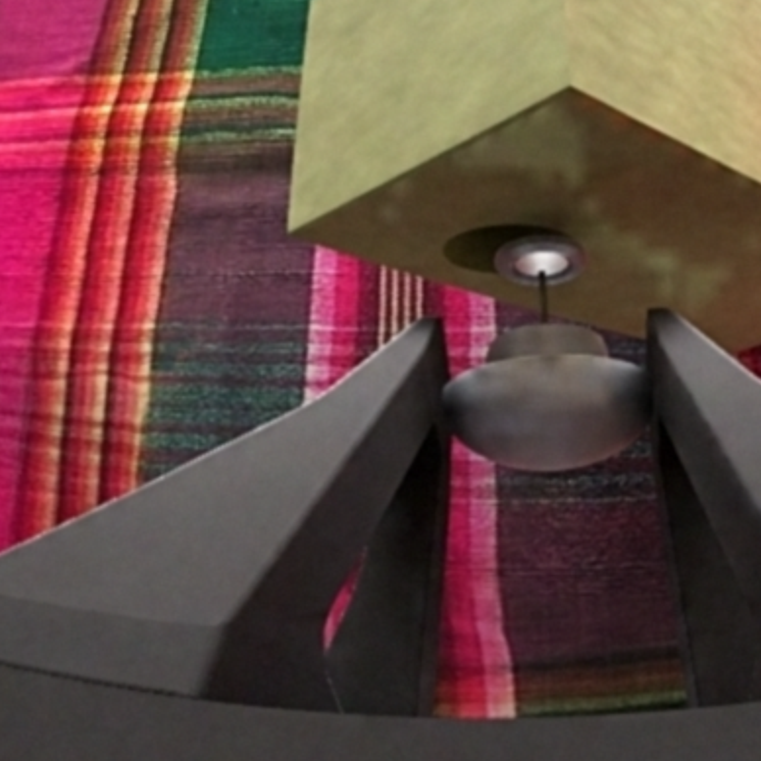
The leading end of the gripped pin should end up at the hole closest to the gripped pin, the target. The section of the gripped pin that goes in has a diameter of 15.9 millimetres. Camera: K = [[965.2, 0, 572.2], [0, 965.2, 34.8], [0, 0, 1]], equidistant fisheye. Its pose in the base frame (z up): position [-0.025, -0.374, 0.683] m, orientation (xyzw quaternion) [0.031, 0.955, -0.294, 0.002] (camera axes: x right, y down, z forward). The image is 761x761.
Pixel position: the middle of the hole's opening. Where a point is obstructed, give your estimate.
(509, 250)

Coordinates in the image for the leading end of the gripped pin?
(540, 249)

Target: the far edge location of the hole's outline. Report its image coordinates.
(511, 273)

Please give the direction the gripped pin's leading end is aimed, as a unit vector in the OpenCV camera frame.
[-0.06, -0.78, 0.63]

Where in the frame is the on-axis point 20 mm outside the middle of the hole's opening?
(514, 385)

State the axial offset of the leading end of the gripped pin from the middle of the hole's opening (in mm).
3

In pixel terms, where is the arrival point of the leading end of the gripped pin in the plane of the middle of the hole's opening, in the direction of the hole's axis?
(539, 232)

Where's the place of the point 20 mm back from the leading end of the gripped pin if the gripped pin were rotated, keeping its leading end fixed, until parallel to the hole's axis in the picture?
(547, 391)

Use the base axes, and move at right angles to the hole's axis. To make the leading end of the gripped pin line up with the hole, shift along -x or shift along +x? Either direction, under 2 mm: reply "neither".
+x

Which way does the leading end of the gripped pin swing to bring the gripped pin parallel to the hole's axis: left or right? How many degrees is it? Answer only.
0.2° right

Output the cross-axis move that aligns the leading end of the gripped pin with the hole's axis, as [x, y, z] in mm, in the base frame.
[4.6, 0.0, -6.3]

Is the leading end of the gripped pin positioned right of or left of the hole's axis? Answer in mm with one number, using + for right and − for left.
4

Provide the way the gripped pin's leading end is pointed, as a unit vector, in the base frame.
[0.01, -1.00, -0.08]

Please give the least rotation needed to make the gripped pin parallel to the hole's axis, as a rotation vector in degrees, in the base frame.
[-5, 0, 0]

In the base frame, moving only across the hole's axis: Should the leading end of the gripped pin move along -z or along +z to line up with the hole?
-z

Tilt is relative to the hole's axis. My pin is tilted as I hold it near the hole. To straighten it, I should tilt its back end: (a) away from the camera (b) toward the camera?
a

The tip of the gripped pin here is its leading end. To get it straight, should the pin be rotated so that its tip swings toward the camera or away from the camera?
Toward the camera

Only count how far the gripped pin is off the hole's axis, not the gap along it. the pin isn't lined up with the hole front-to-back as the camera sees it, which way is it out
forward, toward the camera

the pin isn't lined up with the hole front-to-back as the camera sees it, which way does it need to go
back, away from the camera

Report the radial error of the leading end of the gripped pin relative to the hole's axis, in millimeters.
8
